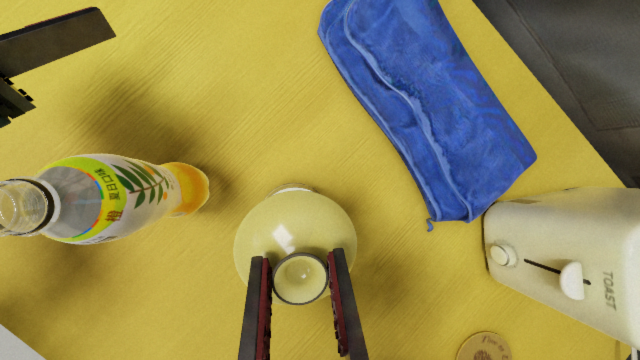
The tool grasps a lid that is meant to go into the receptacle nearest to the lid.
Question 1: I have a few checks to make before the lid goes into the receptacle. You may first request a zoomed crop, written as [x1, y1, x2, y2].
[230, 150, 440, 360]
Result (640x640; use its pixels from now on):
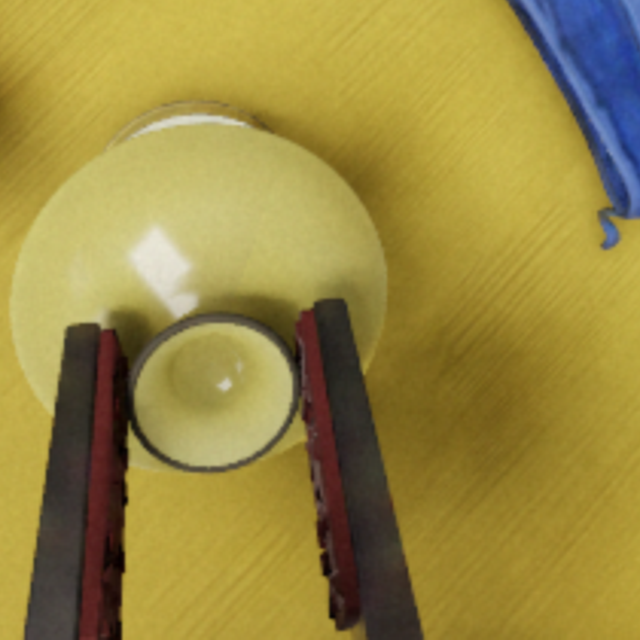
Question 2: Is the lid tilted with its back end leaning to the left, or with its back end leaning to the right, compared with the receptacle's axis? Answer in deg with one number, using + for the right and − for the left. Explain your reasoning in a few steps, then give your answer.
Leading end at (205, 303)
30 mm back along its center line: (214, 392)
If it were straight, that would be at (208, 364)
The difference has a component of 6.0 px to the right
At about 6.34 px/mm, that's 6.0 / 6.34 = 0.9 mm
Its back end leans asin(0.9 / 30) = 2° that way, so its leading end points to the left
Final answer: +2
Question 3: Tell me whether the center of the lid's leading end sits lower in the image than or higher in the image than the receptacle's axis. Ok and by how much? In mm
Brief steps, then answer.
Leading end at (205, 303), receptacle at (198, 230)
Gap along the axis ≈ 128.5 mm
Pushed straight in, it lands at (201, 195)
Its miss has a component of 34.4 px toward the top of the picture
Scale that way ≈ 2.58 px/mm
Offset = 34.4 / 2.58 = 13.3 mm
Final answer: Higher, 13.3 mm
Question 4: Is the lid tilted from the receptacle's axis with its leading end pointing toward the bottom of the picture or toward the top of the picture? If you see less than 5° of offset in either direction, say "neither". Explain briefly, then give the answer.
Leading end at (205, 303)
30 mm back along its center line: (214, 392)
If it were straight, that would be at (208, 364)
The difference has a component of 29.3 px toward the bottom of the picture
At about 6.26 px/mm, that's 29.3 / 6.26 = 4.7 mm
Its back end leans asin(4.7 / 30) = 9° that way, so its leading end points toward the top of the picture
Final answer: Up
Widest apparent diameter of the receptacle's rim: 227 px
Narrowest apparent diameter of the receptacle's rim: 220 px
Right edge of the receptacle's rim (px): (310, 227)
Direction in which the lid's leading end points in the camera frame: [-0.14, -0.17, 0.97]
